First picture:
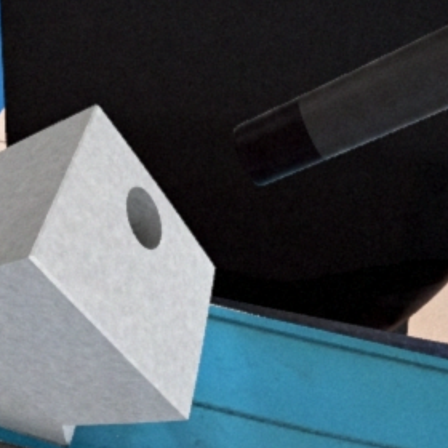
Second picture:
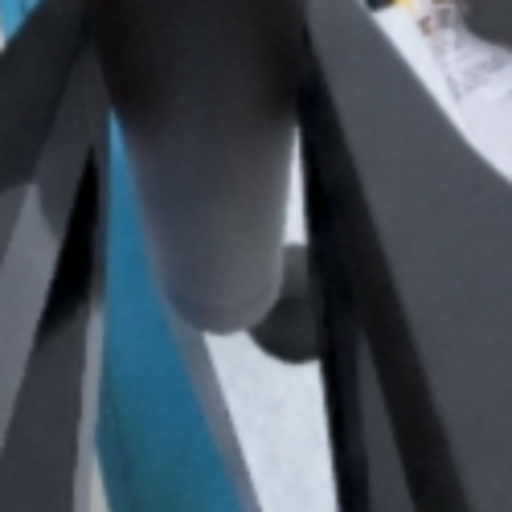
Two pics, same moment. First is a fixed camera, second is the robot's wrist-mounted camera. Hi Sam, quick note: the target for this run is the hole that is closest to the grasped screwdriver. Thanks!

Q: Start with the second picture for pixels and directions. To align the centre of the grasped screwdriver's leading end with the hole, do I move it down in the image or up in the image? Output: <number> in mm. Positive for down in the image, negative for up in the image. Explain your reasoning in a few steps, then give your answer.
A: Leading end at (221, 269), hole at (295, 301)
Gap along the axis ≈ 29.9 mm
Pushed straight in, it lands at (228, 330)
Its miss has a component of 27.3 px down in the image
Scale that way ≈ 6.98 px/mm
Offset = 27.3 / 6.98 = 3.9 mm
Answer: -3.9
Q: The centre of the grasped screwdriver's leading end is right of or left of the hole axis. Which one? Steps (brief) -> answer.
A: Leading end at (221, 269), hole at (295, 301)
Gap along the axis ≈ 29.9 mm
Pushed straight in, it lands at (228, 330)
Its miss has a component of 68.0 px left
Scale that way ≈ 6.41 px/mm
Offset = 68.0 / 6.41 = 10.6 mm
Answer: Left
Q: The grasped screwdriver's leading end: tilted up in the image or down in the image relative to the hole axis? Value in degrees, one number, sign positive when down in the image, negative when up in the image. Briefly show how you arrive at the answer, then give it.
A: Leading end at (221, 269)
50 mm back along its center line: (211, 160)
If it were straight, that would be at (205, 123)
The difference has a component of 37.1 px down in the image
At about 9.34 px/mm, that's 37.1 / 9.34 = 4.0 mm
Its rear end leans asin(4.0 / 50) = 5° that way, so its leading end points up in the image
Answer: -5
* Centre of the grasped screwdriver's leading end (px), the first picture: (247, 156)
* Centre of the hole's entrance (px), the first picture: (144, 217)
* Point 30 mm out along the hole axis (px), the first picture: (246, 185)
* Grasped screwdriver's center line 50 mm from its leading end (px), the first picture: (424, 77)
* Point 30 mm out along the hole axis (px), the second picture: (297, 238)
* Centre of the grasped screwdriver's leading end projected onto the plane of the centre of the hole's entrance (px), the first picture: (151, 189)
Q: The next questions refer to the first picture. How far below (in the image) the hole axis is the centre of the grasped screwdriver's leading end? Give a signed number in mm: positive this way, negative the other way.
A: -6.8
